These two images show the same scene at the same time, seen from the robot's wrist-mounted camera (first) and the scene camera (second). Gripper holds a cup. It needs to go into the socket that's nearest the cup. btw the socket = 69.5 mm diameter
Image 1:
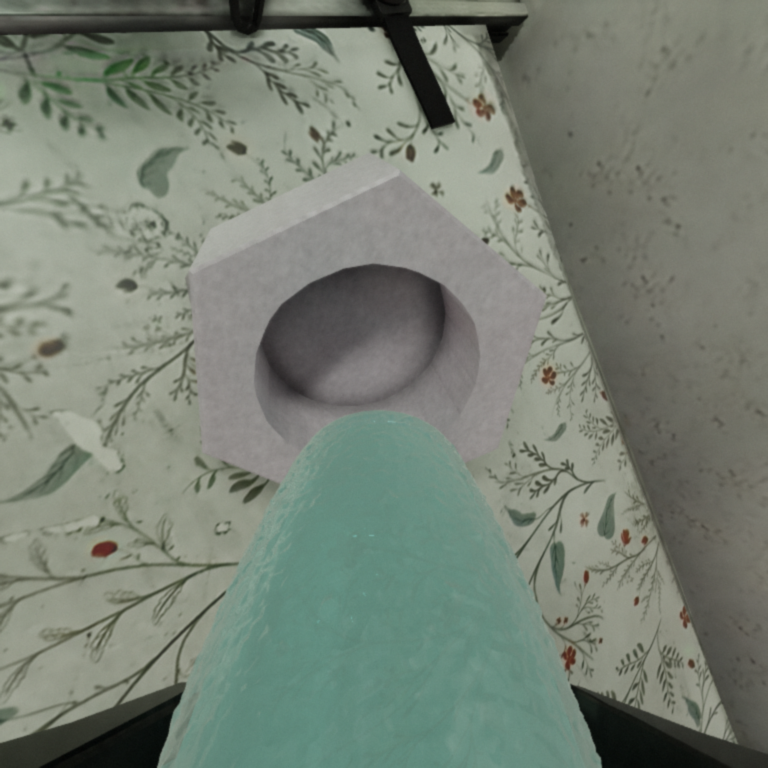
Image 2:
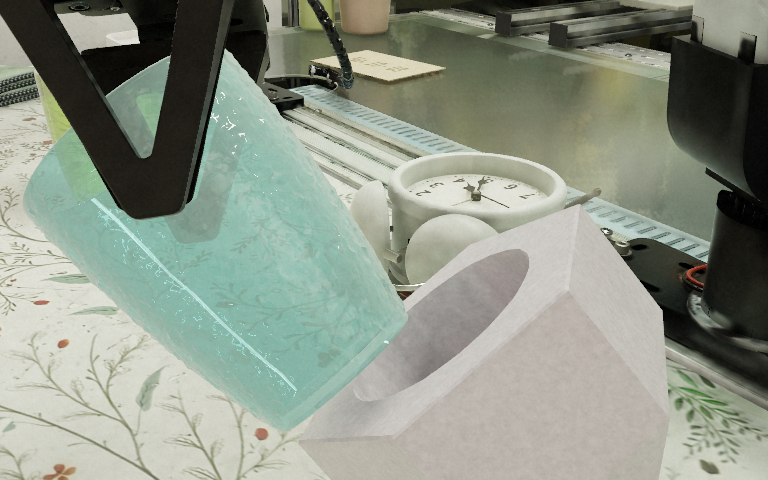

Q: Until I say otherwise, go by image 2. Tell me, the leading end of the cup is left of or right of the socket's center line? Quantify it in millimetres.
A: left, 32.4 mm
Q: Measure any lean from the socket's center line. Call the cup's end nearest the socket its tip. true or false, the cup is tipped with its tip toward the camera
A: true
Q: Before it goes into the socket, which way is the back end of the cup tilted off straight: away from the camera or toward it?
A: The back end is tilted 10° away from the camera.
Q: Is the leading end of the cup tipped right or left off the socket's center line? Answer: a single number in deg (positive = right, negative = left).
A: 1
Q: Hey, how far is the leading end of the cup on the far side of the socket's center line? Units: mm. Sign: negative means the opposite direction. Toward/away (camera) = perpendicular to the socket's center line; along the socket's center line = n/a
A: -3.8
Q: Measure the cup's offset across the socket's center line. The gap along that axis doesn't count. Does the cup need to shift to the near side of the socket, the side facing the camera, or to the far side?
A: far
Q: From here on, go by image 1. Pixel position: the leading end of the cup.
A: (378, 473)
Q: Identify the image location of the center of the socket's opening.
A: (371, 376)
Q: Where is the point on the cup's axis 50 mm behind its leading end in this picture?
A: (378, 618)
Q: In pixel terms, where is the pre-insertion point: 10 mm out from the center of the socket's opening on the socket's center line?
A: (377, 393)
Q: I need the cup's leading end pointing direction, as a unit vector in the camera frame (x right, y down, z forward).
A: [-0.01, -0.52, 0.85]
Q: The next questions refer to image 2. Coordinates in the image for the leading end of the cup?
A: (346, 374)
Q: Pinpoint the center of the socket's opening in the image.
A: (439, 321)
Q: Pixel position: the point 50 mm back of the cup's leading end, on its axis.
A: (237, 252)
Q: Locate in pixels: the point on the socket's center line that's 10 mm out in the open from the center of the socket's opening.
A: (419, 297)
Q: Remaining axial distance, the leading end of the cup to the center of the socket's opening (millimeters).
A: 7.6 mm
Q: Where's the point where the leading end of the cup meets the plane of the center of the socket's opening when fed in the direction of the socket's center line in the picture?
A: (362, 392)
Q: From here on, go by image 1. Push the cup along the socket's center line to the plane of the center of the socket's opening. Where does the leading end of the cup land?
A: (374, 458)
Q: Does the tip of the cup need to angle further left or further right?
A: Further left
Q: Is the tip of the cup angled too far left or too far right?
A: Too far right
